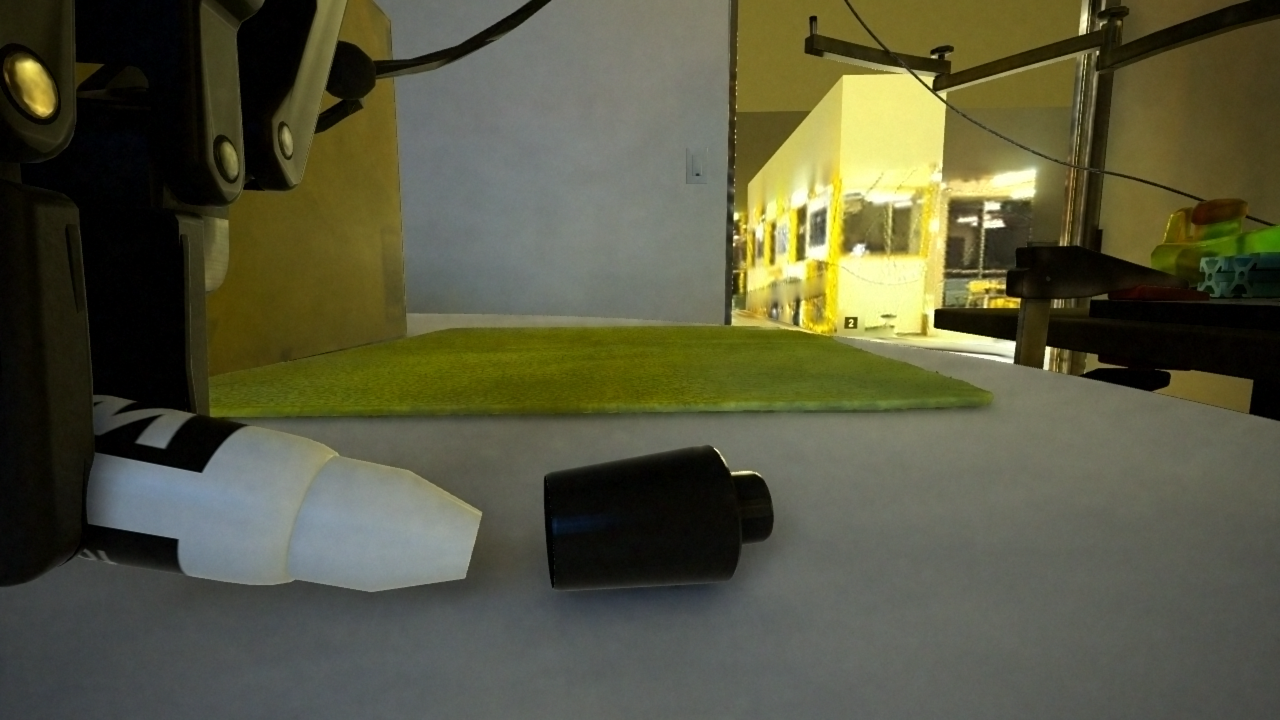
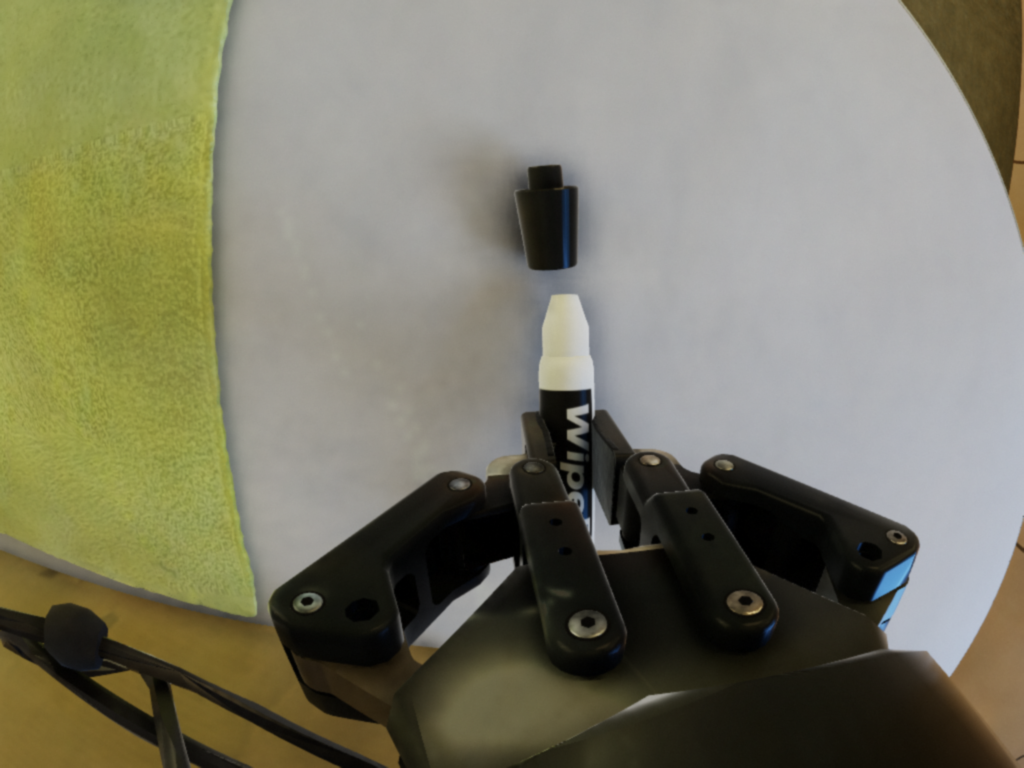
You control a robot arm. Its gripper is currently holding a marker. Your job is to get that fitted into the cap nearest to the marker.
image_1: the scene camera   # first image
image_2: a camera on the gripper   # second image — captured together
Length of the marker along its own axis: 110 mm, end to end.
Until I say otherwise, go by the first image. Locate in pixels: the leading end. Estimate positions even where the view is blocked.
[473, 544]
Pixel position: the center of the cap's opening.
[551, 530]
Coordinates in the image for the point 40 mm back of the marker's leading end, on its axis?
[117, 477]
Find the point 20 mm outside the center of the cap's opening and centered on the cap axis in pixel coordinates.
[390, 549]
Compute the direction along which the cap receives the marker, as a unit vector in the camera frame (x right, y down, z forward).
[0.97, -0.05, 0.23]
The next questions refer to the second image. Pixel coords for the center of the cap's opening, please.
[552, 264]
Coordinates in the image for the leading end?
[564, 295]
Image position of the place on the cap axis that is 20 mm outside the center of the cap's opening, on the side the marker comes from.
[557, 326]
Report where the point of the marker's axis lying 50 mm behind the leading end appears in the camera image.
[566, 454]
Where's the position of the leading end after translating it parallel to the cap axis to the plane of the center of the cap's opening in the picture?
[562, 264]
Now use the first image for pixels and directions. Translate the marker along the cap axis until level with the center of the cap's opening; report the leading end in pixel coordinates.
[552, 535]
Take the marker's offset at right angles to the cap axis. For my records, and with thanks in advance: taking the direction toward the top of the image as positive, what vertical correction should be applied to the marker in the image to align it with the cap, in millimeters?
+0.6 mm
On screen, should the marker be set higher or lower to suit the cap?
higher
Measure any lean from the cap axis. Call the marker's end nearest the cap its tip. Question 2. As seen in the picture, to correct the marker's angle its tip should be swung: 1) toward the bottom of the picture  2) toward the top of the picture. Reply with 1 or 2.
2
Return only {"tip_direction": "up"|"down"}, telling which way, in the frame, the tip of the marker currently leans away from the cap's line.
{"tip_direction": "down"}
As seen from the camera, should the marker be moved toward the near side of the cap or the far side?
far
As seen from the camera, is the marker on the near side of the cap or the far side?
near
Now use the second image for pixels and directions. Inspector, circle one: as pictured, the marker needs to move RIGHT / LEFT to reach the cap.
Left
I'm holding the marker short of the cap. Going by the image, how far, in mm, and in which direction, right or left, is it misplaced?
3.0 mm, right
